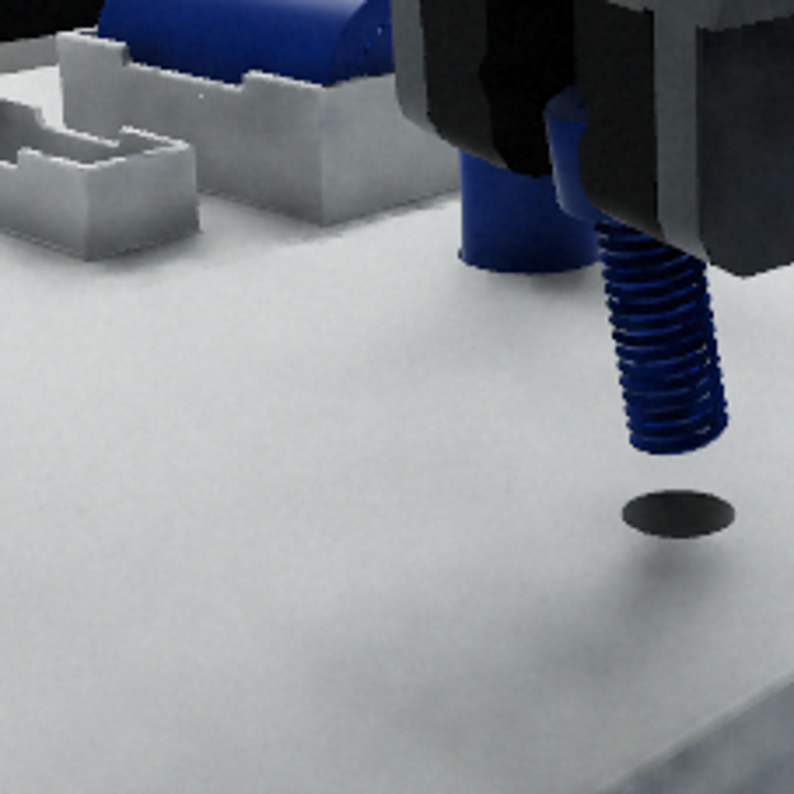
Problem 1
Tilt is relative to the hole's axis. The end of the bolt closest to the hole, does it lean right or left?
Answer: It leans right.
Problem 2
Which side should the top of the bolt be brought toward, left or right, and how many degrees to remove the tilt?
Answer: Right, 8°
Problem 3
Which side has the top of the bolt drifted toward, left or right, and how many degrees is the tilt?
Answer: Left, 8°
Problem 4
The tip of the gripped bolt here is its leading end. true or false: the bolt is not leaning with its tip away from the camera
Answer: false
